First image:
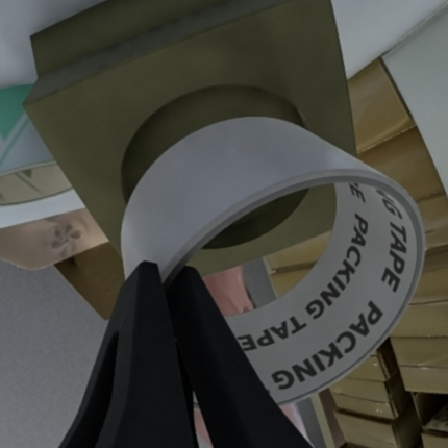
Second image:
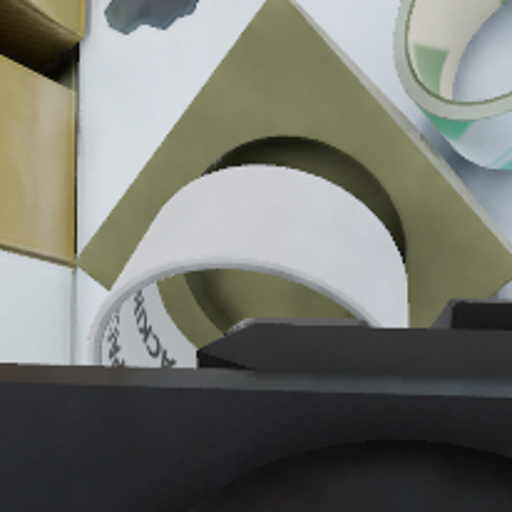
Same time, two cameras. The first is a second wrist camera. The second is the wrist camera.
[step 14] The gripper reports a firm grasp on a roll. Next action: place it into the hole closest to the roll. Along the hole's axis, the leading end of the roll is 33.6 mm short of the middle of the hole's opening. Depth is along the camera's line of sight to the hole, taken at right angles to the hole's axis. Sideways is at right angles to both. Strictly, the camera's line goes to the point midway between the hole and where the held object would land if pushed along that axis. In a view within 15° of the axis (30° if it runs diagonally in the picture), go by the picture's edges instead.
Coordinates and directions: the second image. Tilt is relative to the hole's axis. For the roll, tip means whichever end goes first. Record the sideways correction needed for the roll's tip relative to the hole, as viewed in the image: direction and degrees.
Right, 7°
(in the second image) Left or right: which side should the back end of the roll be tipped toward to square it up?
Left
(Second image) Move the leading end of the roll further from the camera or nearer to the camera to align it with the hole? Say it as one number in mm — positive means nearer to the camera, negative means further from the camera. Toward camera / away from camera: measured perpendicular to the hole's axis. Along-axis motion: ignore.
0.7
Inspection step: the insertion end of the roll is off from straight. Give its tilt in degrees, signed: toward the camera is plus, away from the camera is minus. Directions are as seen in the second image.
12°
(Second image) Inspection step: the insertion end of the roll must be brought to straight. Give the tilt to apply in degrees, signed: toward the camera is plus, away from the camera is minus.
-12°
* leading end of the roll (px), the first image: (241, 233)
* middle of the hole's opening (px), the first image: (222, 178)
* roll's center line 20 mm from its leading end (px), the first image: (263, 265)
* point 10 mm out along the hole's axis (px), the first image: (227, 193)
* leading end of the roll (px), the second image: (277, 294)
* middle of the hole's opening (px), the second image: (292, 260)
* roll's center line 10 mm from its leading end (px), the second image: (272, 313)
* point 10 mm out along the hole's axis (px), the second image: (288, 269)
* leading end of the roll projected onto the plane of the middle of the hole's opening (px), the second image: (292, 263)
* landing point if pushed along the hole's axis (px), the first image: (223, 177)
